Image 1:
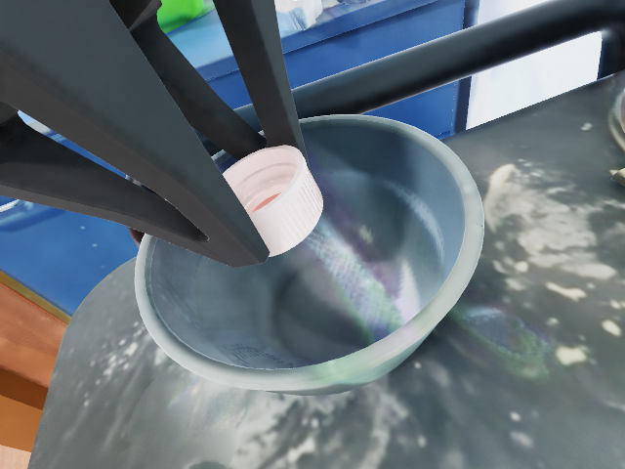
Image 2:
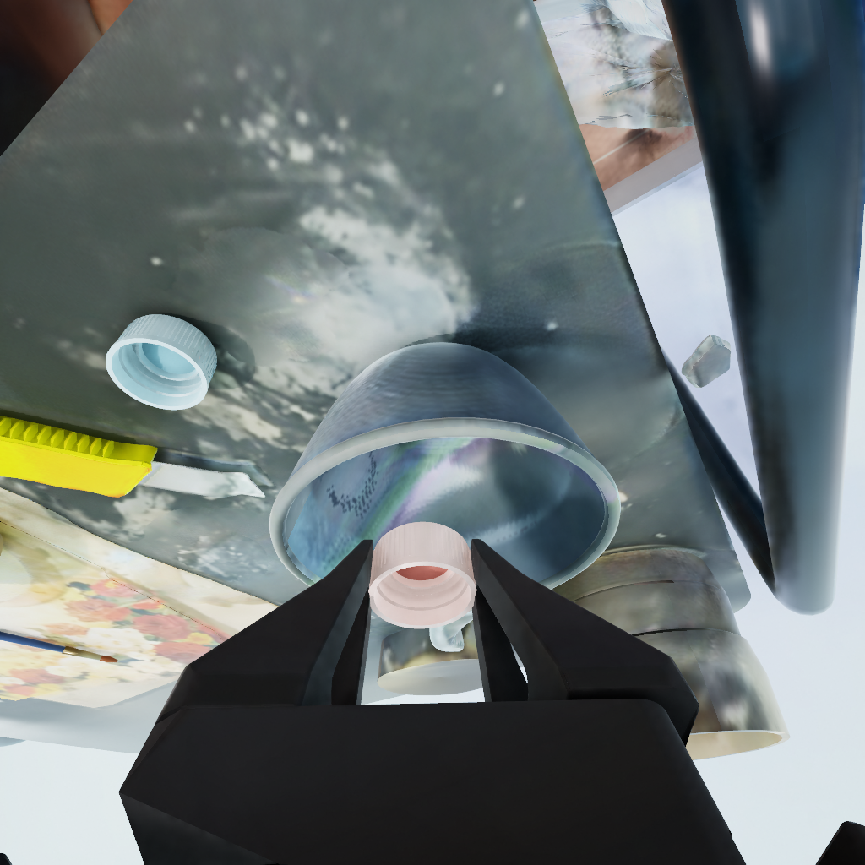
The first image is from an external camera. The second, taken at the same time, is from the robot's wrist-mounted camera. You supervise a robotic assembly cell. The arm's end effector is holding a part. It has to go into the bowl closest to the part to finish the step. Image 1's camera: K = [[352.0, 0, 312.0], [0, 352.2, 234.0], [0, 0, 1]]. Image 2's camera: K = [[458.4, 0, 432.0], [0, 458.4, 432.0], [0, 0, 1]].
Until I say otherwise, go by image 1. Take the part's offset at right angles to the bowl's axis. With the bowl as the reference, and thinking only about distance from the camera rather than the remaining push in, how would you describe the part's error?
Closer to the camera than the target
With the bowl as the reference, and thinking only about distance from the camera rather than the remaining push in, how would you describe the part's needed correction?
Further from the camera
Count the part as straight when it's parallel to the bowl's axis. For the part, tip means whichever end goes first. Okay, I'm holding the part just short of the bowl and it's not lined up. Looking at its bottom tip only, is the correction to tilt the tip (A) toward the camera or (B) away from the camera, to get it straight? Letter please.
B
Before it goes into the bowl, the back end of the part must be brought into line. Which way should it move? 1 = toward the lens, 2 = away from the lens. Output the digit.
1
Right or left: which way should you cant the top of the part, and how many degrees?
Right, 10 degrees
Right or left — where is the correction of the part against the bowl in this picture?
Right
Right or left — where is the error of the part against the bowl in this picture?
Left
